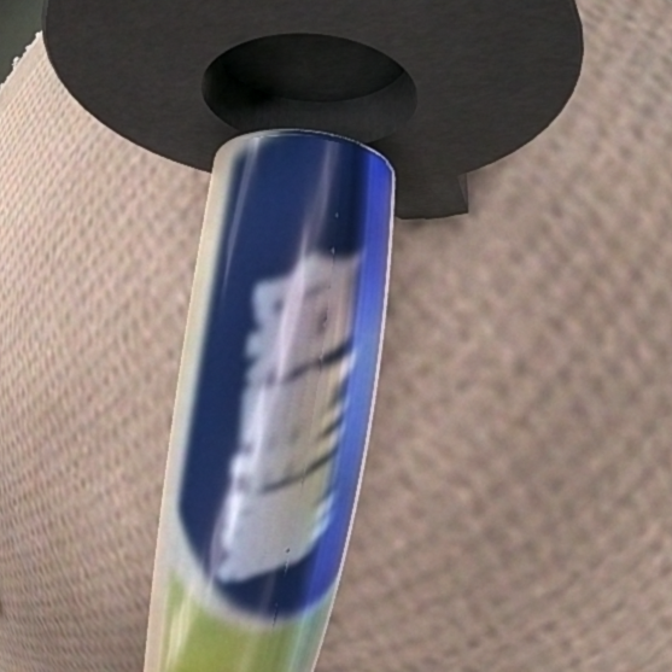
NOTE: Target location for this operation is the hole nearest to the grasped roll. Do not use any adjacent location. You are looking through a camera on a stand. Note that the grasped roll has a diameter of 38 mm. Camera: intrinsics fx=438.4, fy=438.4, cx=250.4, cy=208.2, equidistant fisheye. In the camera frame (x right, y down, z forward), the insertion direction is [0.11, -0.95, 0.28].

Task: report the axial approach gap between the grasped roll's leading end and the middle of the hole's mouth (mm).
5.0 mm
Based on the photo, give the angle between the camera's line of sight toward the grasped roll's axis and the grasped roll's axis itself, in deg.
68.4°
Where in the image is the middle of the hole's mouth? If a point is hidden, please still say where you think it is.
(308, 102)
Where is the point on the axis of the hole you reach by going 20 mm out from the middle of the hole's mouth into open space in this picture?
(301, 209)
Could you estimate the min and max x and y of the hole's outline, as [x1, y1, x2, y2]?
[201, 33, 416, 148]
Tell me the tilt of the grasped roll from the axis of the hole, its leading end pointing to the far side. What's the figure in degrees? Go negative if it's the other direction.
-0.8
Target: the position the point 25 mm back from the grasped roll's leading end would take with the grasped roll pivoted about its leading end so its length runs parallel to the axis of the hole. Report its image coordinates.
(295, 284)
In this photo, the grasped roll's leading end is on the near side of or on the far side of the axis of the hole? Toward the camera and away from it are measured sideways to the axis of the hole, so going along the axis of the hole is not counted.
Far side
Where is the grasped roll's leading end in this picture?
(305, 166)
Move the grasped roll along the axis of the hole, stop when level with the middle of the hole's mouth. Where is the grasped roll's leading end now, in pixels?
(306, 144)
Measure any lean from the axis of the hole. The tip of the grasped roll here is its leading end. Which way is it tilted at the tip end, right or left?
right
